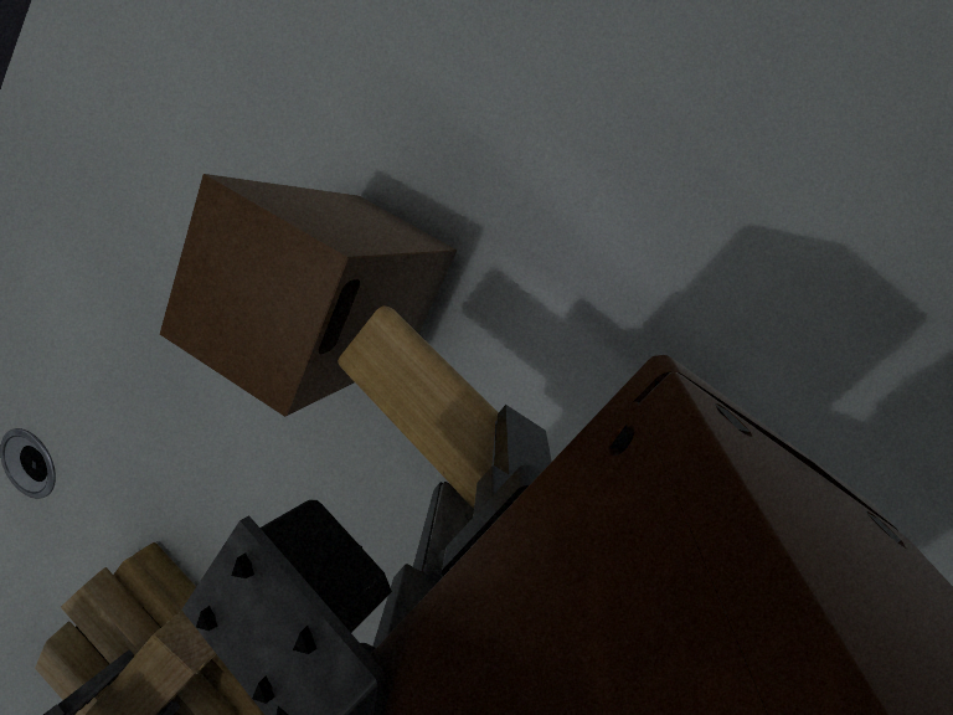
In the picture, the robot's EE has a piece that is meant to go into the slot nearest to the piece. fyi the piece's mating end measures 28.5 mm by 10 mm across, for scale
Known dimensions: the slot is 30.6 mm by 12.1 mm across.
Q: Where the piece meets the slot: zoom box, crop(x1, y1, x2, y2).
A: crop(220, 170, 580, 530)
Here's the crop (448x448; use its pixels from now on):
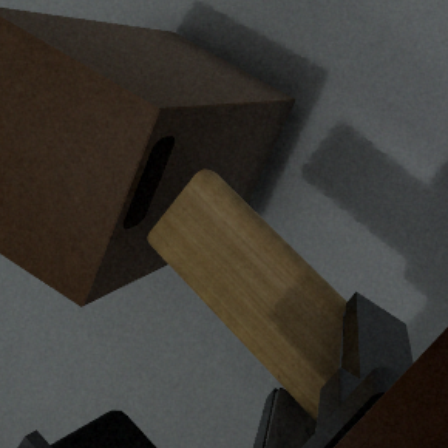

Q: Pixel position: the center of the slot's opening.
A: (149, 183)

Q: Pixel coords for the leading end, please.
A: (178, 204)

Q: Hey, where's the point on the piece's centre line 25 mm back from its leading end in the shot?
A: (235, 262)

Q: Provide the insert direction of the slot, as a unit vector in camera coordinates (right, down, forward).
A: [-0.85, -0.50, 0.17]

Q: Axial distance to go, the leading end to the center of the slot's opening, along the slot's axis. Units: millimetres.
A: 10.1 mm

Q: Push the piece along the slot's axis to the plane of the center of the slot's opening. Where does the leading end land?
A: (150, 187)

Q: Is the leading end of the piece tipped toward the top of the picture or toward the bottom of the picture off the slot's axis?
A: up

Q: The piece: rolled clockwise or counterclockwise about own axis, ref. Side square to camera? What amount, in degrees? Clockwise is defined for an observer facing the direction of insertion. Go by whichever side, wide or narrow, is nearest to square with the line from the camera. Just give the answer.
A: 19° counterclockwise

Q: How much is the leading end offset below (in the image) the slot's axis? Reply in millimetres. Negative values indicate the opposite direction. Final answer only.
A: 0.8

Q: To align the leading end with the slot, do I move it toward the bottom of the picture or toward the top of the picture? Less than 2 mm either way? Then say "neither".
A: neither

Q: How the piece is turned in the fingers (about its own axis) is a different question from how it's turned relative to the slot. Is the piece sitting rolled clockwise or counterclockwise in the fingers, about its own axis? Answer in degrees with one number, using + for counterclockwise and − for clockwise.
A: -10

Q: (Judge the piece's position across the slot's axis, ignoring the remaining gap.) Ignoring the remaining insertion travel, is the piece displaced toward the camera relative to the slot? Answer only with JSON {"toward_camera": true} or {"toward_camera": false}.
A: {"toward_camera": false}

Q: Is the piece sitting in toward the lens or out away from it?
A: out

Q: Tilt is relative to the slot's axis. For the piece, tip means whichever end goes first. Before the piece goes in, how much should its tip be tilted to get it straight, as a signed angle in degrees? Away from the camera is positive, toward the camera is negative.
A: -5°

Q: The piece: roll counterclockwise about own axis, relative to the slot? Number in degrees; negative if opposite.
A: -10

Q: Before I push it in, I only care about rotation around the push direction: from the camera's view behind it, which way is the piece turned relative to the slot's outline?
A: Clockwise
